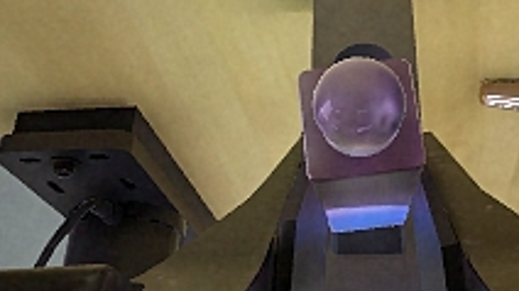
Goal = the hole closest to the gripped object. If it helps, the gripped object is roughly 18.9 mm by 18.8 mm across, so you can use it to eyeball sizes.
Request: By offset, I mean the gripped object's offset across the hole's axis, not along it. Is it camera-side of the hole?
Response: No.

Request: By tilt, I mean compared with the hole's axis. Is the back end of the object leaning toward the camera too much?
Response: Yes

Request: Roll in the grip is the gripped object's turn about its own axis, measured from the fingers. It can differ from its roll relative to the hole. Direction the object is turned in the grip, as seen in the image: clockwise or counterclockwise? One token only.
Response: counterclockwise

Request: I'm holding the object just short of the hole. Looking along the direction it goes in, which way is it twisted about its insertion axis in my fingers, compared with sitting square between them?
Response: Counterclockwise

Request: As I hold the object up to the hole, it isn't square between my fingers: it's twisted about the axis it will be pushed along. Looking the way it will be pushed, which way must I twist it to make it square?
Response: Clockwise

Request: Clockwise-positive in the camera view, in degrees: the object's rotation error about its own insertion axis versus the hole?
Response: -6°
